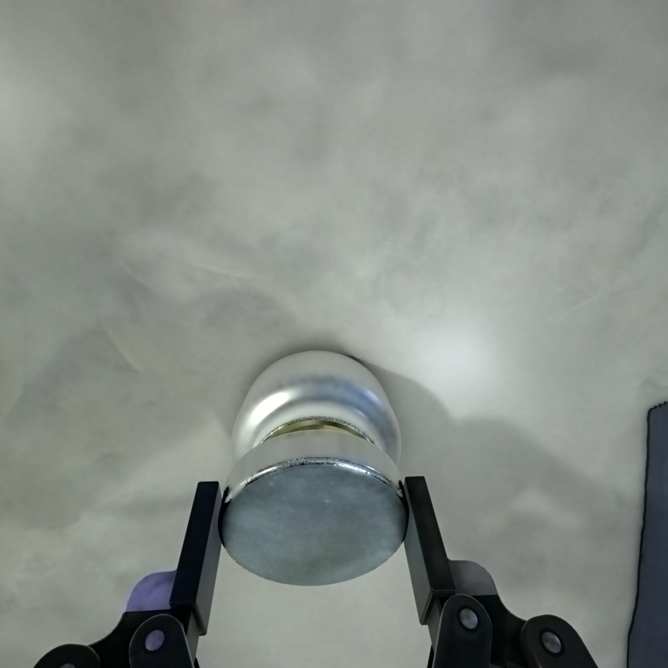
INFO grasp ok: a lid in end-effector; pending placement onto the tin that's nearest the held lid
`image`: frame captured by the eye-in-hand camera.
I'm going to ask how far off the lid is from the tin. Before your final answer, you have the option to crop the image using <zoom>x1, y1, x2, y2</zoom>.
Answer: <zoom>140, 270, 470, 600</zoom>
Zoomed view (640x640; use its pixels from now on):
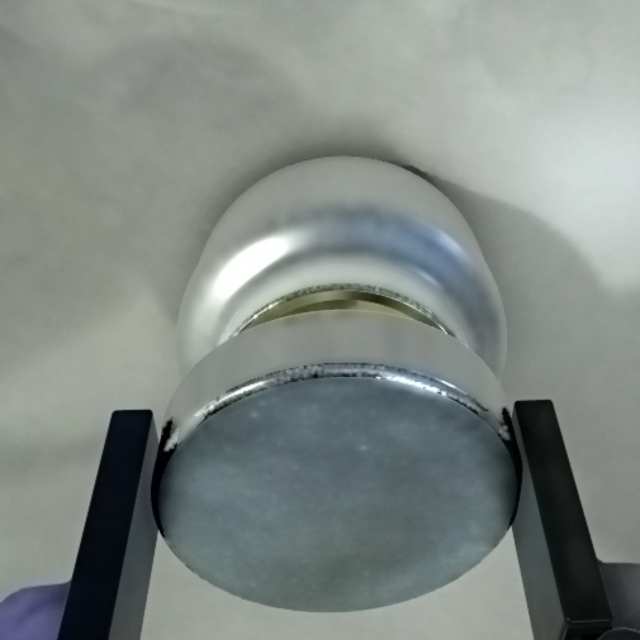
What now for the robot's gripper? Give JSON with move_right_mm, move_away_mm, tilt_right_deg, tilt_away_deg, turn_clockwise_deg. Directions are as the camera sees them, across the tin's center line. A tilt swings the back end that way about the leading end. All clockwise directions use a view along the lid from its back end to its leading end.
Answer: {"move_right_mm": 0.9, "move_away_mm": 9.3, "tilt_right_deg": -1, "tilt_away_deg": -14, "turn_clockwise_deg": 0}
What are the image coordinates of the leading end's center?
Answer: [338, 441]
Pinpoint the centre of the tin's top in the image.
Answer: [343, 410]
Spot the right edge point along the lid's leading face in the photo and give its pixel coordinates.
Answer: [509, 435]
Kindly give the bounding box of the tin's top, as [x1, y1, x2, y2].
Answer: [205, 285, 480, 525]
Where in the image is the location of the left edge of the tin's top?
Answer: [203, 412]
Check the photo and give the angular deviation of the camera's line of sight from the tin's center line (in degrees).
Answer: 34 degrees
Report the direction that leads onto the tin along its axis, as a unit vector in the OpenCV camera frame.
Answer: [-0.04, -0.24, 0.97]
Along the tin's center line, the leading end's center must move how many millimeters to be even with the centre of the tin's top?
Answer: 23.3 mm
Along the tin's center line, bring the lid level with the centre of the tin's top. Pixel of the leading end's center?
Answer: [339, 371]
